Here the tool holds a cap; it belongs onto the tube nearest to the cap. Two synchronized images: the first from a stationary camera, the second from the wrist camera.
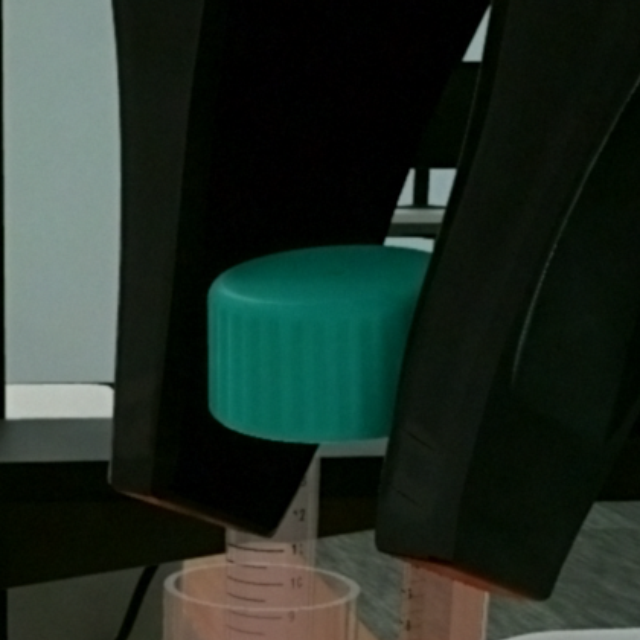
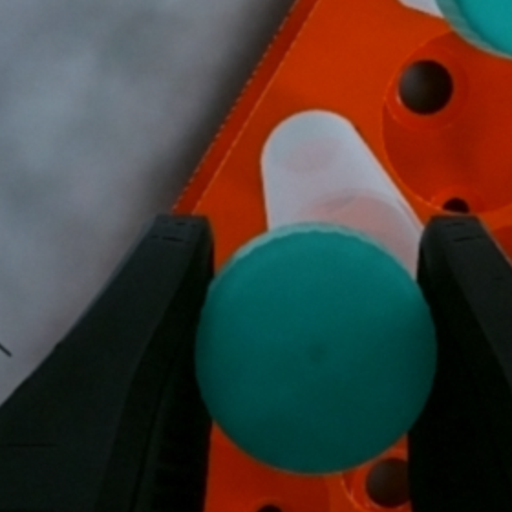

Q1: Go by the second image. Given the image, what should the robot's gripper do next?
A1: Swing the cap's rear end 11.3 degrees away from the viewer, pivoting on its leading end. Move the cap 6 mm to the right and 1 mm toward the viewer. Then slide it straight on.
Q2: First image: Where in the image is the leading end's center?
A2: [337, 399]
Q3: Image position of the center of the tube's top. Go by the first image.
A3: [261, 585]
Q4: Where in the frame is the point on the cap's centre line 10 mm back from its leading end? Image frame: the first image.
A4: [333, 280]
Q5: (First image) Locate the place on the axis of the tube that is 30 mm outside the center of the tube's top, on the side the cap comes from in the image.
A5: [273, 229]
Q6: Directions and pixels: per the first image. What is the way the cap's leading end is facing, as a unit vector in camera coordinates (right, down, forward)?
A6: [0.10, 0.90, 0.42]
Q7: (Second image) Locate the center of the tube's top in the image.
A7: [354, 267]
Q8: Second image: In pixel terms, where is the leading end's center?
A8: [313, 338]
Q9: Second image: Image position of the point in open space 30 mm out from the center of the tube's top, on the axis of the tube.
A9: [391, 362]
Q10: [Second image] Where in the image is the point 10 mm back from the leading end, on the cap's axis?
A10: [316, 352]
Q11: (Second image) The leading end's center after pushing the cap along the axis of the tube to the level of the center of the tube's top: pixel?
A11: [302, 289]
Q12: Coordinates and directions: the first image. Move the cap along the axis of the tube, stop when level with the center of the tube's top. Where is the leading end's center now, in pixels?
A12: [328, 590]
